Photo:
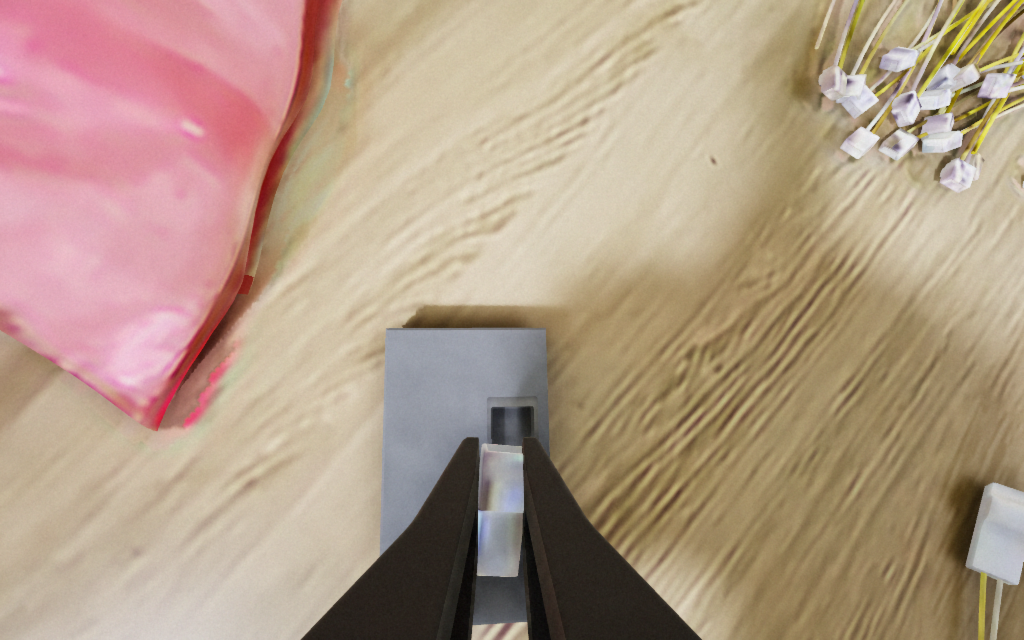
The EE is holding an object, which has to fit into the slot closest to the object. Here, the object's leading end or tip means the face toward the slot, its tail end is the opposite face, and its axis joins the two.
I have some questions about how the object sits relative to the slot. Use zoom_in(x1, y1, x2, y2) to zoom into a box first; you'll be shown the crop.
zoom_in(340, 350, 630, 640)
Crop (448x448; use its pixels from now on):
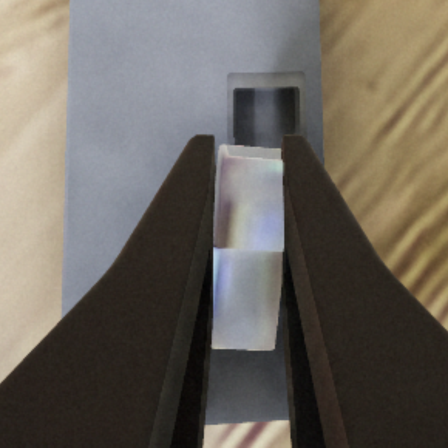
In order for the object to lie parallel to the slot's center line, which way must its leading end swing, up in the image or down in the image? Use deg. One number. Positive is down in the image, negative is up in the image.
10
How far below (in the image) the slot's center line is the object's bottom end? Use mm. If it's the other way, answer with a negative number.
8
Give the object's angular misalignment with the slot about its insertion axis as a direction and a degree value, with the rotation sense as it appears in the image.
clockwise 6 deg
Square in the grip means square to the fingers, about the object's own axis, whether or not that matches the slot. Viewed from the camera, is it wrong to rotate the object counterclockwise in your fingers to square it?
No
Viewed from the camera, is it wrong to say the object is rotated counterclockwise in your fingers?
Yes
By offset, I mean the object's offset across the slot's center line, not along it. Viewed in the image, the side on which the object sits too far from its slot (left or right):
Left
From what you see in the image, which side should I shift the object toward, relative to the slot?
The right
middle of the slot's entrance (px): (268,169)
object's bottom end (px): (243,235)
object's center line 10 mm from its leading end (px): (251,263)
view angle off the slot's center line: 8 deg
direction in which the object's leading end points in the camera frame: [-0.13, 0.01, 0.99]
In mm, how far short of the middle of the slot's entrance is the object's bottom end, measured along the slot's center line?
Hard to tell from nearly end-on: roughly 8 to 23 mm. A side view would help.
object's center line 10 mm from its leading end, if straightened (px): (248,249)
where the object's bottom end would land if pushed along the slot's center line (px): (236,218)
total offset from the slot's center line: 9 mm
